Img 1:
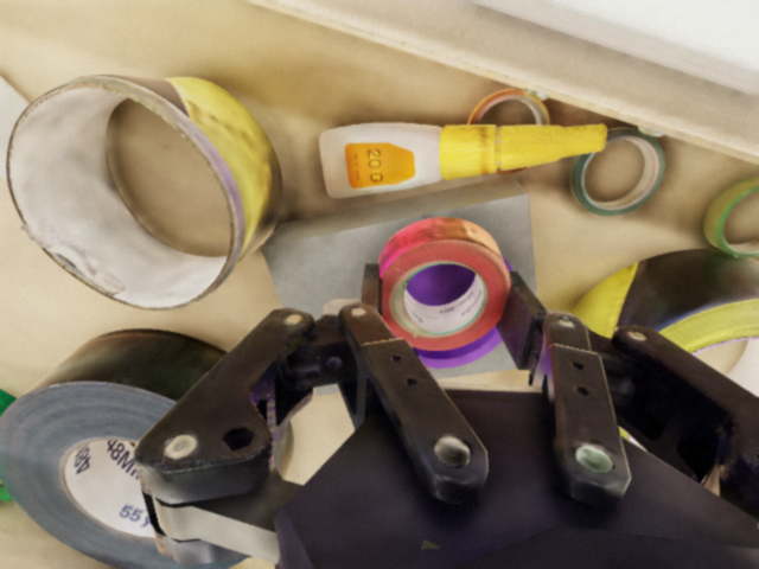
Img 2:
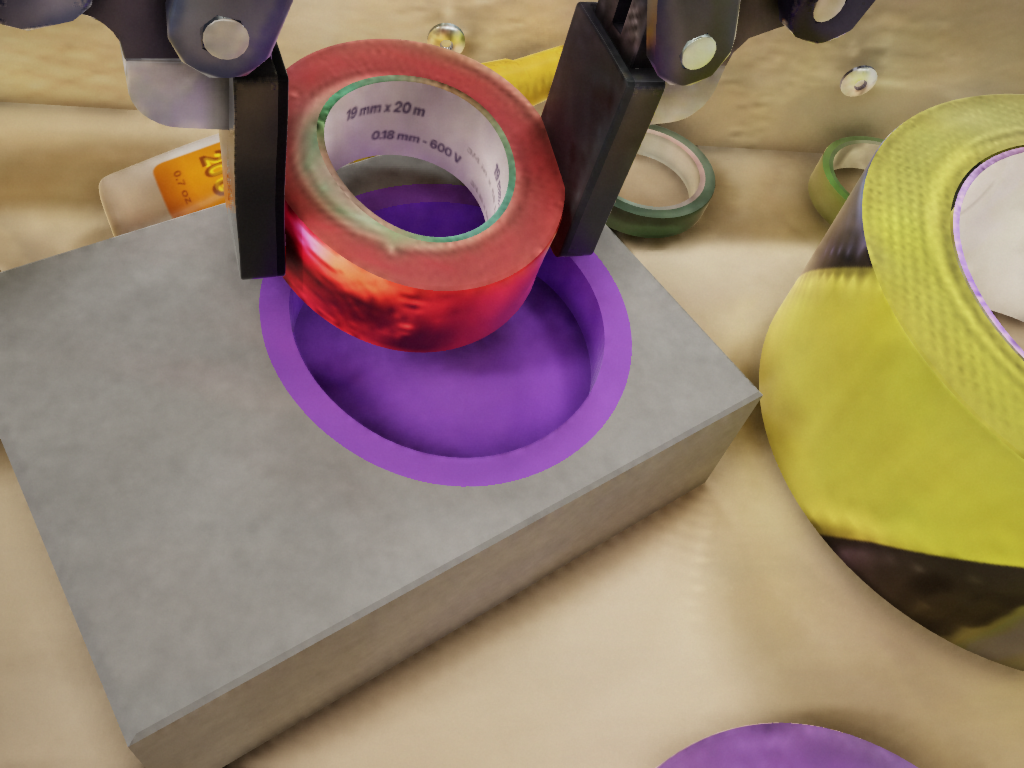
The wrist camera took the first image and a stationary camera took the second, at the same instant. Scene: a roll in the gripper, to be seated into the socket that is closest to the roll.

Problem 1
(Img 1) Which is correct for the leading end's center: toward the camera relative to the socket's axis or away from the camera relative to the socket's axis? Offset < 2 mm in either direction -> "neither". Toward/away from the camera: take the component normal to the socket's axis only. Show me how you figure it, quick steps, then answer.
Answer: Img 1: leading end at (438, 274), socket at (442, 306)
Img 2: leading end at (404, 225), socket at (450, 316)
Let g be the gap along the axis, d the offset away from img 1's camera, and s the offset to the right in img 1
s ≈ -0.3 mm
In img 1 it looks -13.0 mm out along the axis: 0.5 g + 0.87 d = -13.0
In img 2 it looks 14.7 mm out along the axis: 0.64 g - 0.63 d + 0.43 s = 14.7
Solving: g = 5.4 mm, d = -18.0 mm
Answer: toward
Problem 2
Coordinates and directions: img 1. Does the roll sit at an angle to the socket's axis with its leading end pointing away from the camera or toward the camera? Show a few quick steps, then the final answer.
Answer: If it were straight, the roll would be seen about 25° from end-on
It's seen about 35° from end-on
Its rear end leans 35 - 25 = 10° away from the camera, so its leading end points toward the camera
Answer: toward
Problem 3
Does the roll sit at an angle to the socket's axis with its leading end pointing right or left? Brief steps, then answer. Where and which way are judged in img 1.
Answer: Leading end at (438, 274)
10 mm back along its center line: (440, 289)
If it were straight, that would be at (439, 285)
The difference has a component of 1.1 px right
At about 2.62 px/mm, that's 1.1 / 2.62 = 0.4 mm
Its rear end leans asin(0.4 / 10) = 2° that way, so its leading end points left
Answer: left
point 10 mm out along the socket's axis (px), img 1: (443, 318)
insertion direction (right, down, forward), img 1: [0.07, -0.45, 0.89]
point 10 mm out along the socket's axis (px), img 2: (455, 277)
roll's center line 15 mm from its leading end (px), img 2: (418, 169)
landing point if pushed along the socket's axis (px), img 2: (402, 246)
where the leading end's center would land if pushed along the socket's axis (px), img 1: (437, 269)
